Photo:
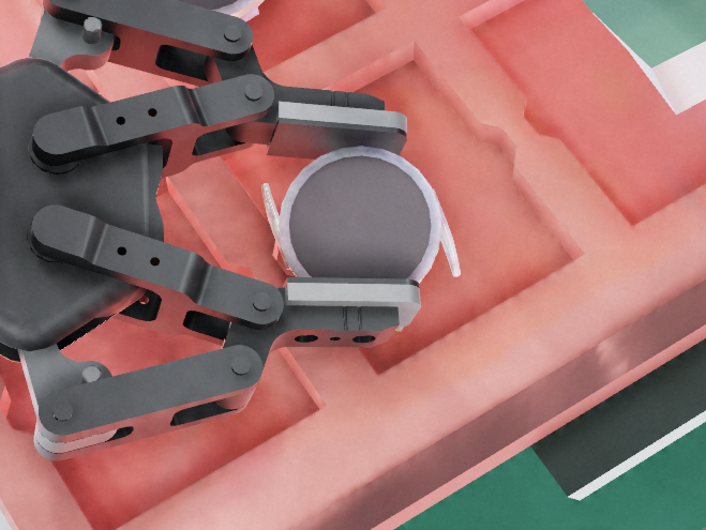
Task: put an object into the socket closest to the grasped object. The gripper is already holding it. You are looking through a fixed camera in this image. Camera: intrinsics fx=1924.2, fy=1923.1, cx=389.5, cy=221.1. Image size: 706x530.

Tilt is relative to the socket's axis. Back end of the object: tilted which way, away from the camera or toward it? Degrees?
Toward the camera, 21°

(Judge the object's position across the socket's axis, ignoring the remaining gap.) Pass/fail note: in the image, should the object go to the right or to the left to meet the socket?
To the right

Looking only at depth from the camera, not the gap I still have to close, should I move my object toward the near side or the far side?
Toward the far side.

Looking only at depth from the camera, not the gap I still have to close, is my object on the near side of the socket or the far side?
It's on the near side.
